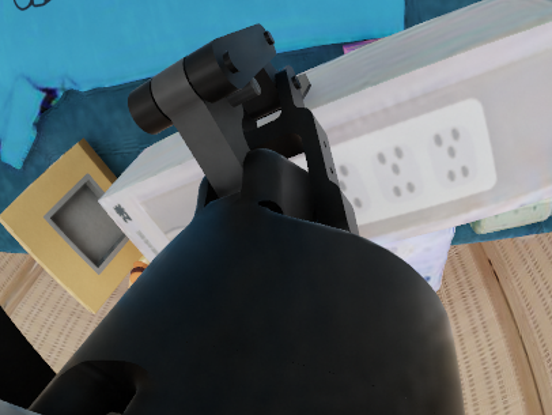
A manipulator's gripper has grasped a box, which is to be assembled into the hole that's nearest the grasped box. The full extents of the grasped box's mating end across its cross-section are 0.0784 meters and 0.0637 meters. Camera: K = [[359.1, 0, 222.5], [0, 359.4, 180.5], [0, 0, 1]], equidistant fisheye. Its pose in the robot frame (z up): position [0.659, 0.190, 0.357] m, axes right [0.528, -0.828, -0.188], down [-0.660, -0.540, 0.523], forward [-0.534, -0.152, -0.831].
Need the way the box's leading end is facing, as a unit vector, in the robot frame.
[-0.89, 0.42, -0.17]
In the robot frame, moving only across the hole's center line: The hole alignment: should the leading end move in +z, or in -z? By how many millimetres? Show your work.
Move down in the image ≈ -1.3 mm, along [-0.52, -0.67, 0.53]
Move away from the camera ≈ 14.2 mm, along [0.09, -0.66, -0.74]
z: -1.3 × 0.53 + 14.2 × -0.74 = -11.2 mm
=> -z, 11.2 mm
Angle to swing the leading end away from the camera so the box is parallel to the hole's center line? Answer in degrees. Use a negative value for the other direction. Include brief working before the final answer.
If it were straight, the box would be seen about 30° from end-on
It's seen about 44° from end-on
Its tail end leans 44 - 30 = 14° away from the camera, so its leading end points toward the camera
=> 14
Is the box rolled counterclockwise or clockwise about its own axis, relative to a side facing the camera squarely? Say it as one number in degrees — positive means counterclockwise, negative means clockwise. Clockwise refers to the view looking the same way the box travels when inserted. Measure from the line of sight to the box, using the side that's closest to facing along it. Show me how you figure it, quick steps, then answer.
Across its leading end, its midline runs from (122, 172) to (186, 252)
Square to the camera, that would run from (139, 163) to (172, 266)
So it's rolled about 28° counterclockwise
=> 28
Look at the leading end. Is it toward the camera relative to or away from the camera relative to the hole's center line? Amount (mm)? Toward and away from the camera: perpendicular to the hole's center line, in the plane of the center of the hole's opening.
Toward, 14.2 mm
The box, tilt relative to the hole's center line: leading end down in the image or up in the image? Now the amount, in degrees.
Down, 6°
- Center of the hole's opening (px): (92, 224)
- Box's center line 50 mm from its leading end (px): (208, 198)
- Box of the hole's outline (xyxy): [49, 179, 132, 268]
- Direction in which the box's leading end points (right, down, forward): [-0.78, 0.27, 0.56]
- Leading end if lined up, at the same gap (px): (171, 210)
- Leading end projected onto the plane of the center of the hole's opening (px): (81, 227)
